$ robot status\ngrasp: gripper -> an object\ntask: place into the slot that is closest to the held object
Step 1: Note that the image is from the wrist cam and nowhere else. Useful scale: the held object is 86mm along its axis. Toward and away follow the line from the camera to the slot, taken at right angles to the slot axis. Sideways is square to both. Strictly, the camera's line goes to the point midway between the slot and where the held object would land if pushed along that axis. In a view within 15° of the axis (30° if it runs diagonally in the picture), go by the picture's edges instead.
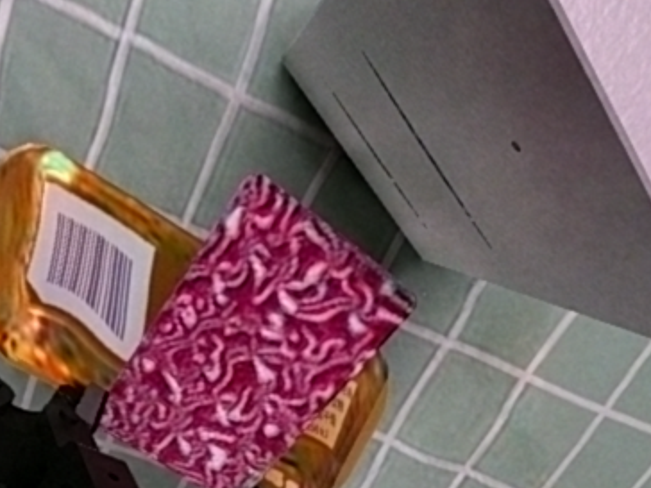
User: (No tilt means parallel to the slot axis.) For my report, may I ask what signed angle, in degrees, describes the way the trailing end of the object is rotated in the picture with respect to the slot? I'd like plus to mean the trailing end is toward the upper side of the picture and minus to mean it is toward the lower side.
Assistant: -11.3°
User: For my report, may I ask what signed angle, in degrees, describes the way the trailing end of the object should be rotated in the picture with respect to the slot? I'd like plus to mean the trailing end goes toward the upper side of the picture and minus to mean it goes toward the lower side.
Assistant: +11.3°
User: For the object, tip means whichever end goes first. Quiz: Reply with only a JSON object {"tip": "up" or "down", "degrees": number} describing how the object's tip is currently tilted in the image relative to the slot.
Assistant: {"tip": "up", "degrees": 11.3}
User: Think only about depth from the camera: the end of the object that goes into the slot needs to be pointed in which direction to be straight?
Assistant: Away from the camera
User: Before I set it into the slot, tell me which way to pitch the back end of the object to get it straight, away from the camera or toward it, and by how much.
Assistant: Toward the camera by 9.6°
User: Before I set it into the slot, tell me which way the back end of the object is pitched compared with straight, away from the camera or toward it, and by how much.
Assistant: Away from the camera by 9.6°
